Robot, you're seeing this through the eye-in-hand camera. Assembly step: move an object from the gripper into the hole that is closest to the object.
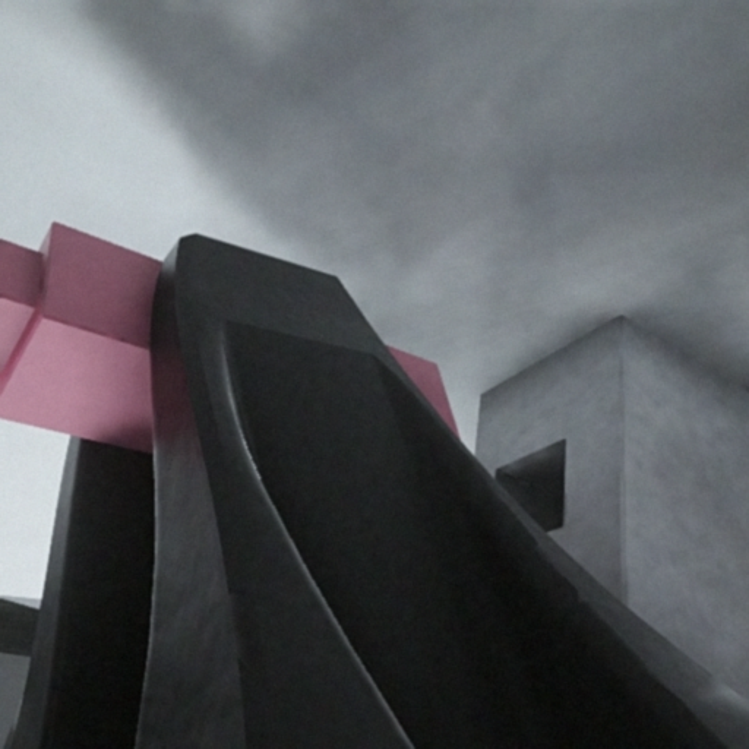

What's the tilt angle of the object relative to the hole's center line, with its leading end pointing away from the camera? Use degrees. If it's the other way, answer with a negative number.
10
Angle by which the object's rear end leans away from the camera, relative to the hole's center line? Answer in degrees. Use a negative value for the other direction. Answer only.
-10
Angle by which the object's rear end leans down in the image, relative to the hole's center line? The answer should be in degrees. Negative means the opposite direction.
6
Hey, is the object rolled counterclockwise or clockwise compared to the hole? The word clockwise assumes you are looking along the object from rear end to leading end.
Counterclockwise
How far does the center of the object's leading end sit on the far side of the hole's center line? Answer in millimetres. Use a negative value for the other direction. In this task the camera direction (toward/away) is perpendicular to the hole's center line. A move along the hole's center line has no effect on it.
-6.4
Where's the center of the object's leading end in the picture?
(413, 436)
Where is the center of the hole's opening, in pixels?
(526, 495)
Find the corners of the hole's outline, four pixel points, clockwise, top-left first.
(495, 469), (566, 437), (563, 526), (488, 551)
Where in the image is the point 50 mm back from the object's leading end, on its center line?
(39, 323)
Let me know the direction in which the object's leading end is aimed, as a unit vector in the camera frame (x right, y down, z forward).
[0.80, 0.27, 0.54]
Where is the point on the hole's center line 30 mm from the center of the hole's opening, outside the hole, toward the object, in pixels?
(367, 423)
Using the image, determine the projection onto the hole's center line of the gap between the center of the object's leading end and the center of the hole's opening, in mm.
25.8 mm
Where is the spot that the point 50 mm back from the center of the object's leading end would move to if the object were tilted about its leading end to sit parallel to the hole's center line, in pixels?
(53, 270)
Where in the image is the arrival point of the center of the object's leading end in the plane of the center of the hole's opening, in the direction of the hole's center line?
(553, 500)
